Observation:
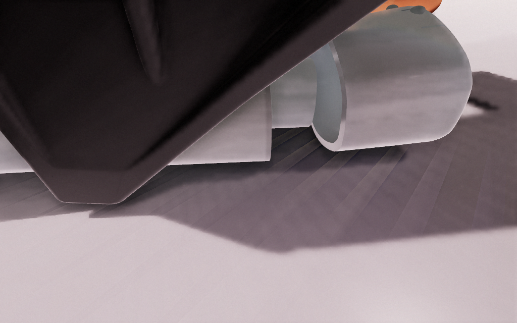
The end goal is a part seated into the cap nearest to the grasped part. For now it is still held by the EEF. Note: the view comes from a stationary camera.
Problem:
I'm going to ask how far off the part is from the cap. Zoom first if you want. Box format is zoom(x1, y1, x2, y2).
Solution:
zoom(210, 0, 470, 260)
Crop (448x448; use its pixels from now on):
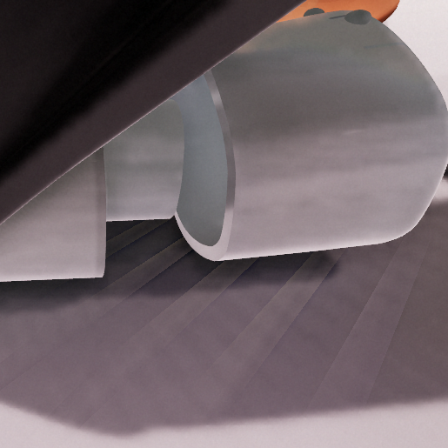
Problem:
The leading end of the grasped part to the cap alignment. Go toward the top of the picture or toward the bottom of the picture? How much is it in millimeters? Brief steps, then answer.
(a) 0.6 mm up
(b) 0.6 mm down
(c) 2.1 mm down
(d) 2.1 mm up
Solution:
Leading end at (168, 161), cap at (183, 145)
Gap along the axis ≈ 2.2 mm
Pushed straight in, it lands at (182, 159)
Its miss has a component of 13.9 px toward the bottom of the picture
Scale that way ≈ 6.62 px/mm
Offset = 13.9 / 6.62 = 2.1 mm
So: d
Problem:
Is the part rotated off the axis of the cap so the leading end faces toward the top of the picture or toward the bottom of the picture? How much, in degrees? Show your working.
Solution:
Leading end at (168, 161)
10 mm back along its center line: (106, 164)
If it were straight, that would be at (106, 169)
The difference has a component of 5.4 px toward the top of the picture
At about 6.49 px/mm, that's 5.4 / 6.49 = 0.8 mm
Its tail end leans asin(0.8 / 10) = 5° that way, so its leading end points toward the bottom of the picture
So: Down, 5°
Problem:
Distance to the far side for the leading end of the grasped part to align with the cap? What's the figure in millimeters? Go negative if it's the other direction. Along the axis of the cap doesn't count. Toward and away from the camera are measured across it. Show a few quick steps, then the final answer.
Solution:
Leading end at (168, 161), cap at (183, 145)
Gap along the axis ≈ 2.2 mm
Pushed straight in, it lands at (182, 159)
Its miss has a component of 2.0 px to the far side
Scale that way ≈ 1.57 px/mm
Offset = 2.0 / 1.57 = 1.3 mm
So: -1.3
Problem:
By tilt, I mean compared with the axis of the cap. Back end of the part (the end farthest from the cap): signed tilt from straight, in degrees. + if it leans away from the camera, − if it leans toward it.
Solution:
-4°
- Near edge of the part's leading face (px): (186, 160)
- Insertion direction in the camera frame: [0.99, -0.12, -0.04]
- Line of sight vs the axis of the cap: 76°
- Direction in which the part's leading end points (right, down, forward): [1.00, -0.05, 0.05]
